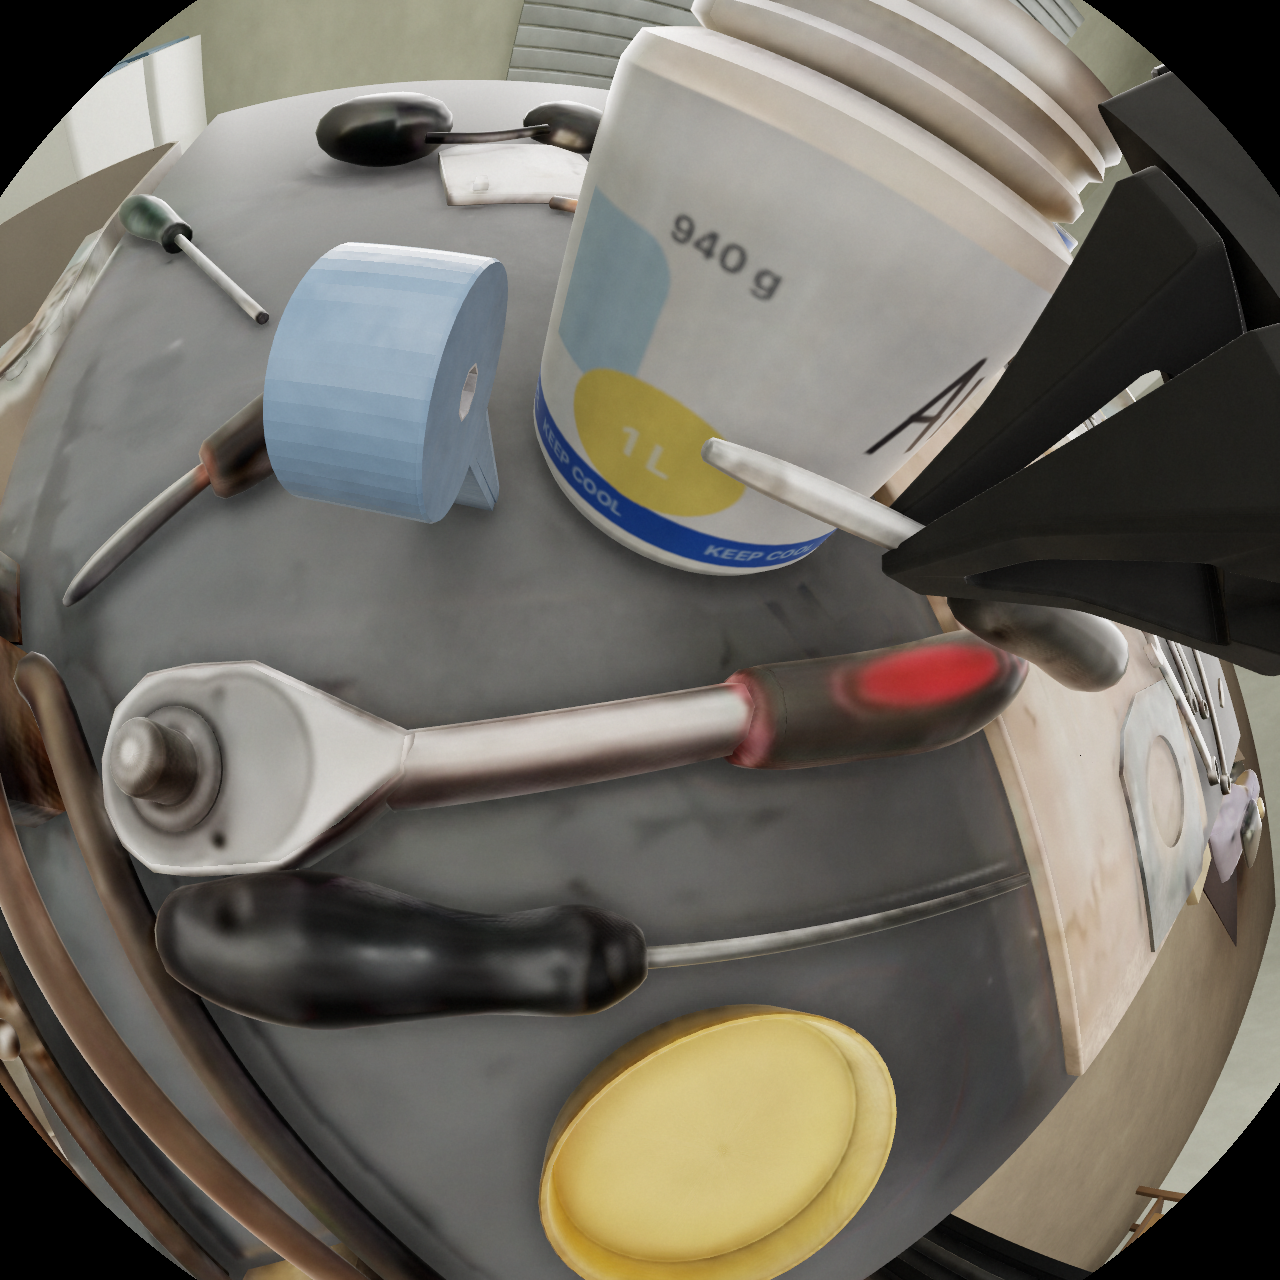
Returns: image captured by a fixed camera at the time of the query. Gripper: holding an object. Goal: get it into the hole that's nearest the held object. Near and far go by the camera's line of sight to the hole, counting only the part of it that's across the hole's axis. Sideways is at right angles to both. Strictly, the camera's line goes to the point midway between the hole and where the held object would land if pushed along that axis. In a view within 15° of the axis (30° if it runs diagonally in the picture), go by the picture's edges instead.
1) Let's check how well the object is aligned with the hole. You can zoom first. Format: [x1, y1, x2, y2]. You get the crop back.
[390, 210, 910, 730]
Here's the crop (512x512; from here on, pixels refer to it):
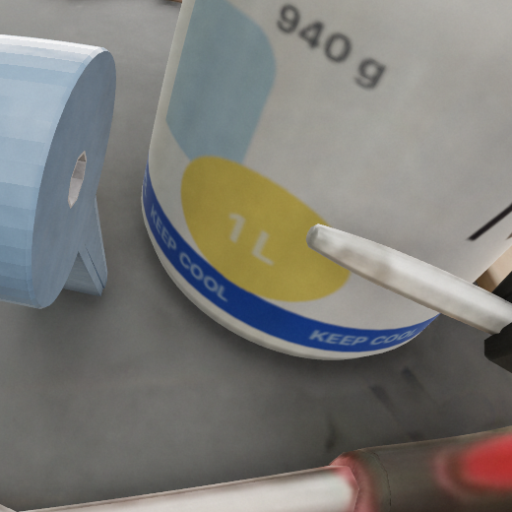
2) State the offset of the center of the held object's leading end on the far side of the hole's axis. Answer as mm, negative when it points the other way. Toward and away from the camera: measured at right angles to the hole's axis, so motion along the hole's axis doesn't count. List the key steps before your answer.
Leading end at (310, 234), hole at (77, 179)
Gap along the axis ≈ 34.6 mm
Pushed straight in, it lands at (75, 175)
Its miss has a component of 3.0 px closer to the camera
Scale that way ≈ 1.44 px/mm
Offset = 3.0 / 1.44 = 2.1 mm
Answer: -2.1
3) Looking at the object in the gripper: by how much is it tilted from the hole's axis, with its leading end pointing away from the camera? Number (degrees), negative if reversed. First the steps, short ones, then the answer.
Leading end at (310, 234)
30 mm back along its center line: (460, 302)
If it were straight, that would be at (478, 294)
The difference has a component of 13.0 px farther from the camera
At about 3.1 px/mm, that's 13.0 / 3.1 = 4.2 mm
Its tail end leans asin(4.2 / 30) = 8° that way, so its leading end points closer to the camera
Answer: -8
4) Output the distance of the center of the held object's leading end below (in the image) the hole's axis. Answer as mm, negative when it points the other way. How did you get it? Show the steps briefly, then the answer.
Leading end at (310, 234), hole at (77, 179)
Gap along the axis ≈ 34.6 mm
Pushed straight in, it lands at (75, 175)
Its miss has a component of 3.7 px up in the image
Scale that way ≈ 6.92 px/mm
Offset = 3.7 / 6.92 = 0.5 mm
Answer: -0.5
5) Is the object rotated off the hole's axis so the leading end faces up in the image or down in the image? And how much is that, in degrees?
up, 5 degrees
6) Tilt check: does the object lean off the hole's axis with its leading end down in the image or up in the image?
up
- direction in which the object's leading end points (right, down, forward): [-0.91, -0.22, -0.36]
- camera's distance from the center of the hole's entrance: 8.0 cm
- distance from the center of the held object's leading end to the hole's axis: 2.1 mm
